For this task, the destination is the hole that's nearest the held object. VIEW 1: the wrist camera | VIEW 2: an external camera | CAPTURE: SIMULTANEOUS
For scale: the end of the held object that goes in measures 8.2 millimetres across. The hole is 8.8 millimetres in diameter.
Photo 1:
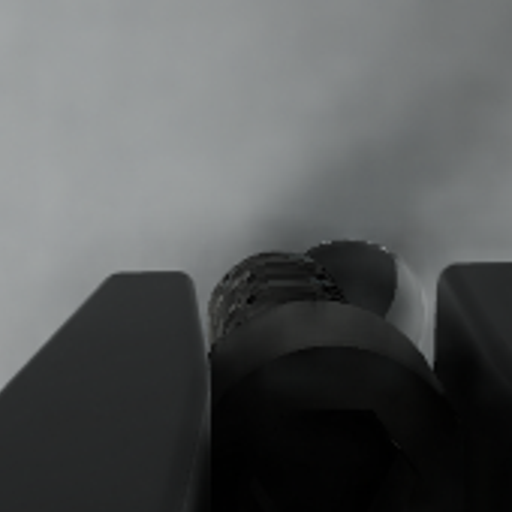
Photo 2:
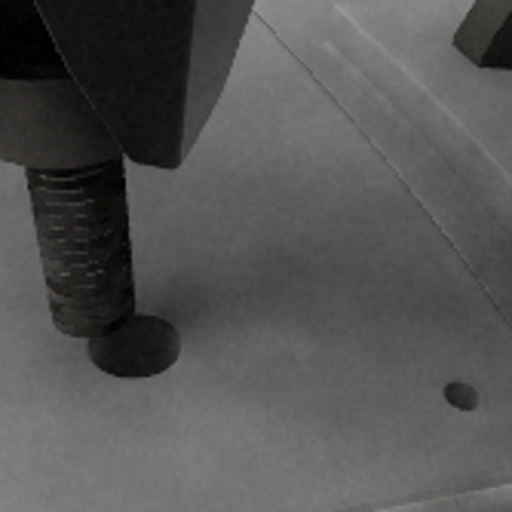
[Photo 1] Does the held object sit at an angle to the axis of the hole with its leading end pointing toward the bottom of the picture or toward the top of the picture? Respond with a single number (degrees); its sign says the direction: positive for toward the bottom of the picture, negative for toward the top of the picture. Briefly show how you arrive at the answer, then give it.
Leading end at [275, 318]
20 mm back along its center line: [313, 426]
If it were straight, that would be at [315, 417]
The difference has a component of 8.7 px toward the bottom of the picture
At about 20.41 px/mm, that's 8.7 / 20.41 = 0.4 mm
Its back end leans asin(0.4 / 20) = 1° that way, so its leading end points toward the top of the picture
So: -1
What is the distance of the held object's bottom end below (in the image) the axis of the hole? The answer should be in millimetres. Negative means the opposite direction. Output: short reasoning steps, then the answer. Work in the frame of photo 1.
Leading end at [275, 318], hole at [348, 315]
Gap along the axis ≈ 2.6 mm
Pushed straight in, it lands at [271, 307]
Its miss has a component of 8.1 px toward the top of the picture
Scale that way ≈ 16.85 px/mm
Offset = 8.1 / 16.85 = 0.5 mm
So: -0.5
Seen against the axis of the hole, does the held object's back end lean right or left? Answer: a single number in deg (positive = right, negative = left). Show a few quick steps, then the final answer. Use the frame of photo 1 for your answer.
Leading end at [275, 318]
20 mm back along its center line: [313, 426]
If it were straight, that would be at [315, 417]
The difference has a component of 2.6 px left
At about 20.46 px/mm, that's 2.6 / 20.46 = 0.1 mm
Its back end leans asin(0.1 / 20) = 0° that way
So: 0
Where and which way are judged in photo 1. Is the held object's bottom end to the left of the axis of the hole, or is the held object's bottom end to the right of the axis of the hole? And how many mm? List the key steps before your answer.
Leading end at [275, 318], hole at [348, 315]
Gap along the axis ≈ 2.6 mm
Pushed straight in, it lands at [271, 307]
Its miss has a component of 76.4 px left
Scale that way ≈ 16.88 px/mm
Offset = 76.4 / 16.88 = 4.5 mm
So: 4.5 mm left
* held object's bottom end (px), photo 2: [93, 310]
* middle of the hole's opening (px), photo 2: [135, 344]
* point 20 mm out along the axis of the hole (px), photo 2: [124, 169]
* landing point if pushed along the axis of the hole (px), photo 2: [95, 329]
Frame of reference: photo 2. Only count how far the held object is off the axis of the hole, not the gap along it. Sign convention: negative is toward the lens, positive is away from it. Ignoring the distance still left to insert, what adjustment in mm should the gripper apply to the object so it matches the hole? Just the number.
-2.6
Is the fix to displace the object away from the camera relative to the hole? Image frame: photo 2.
No
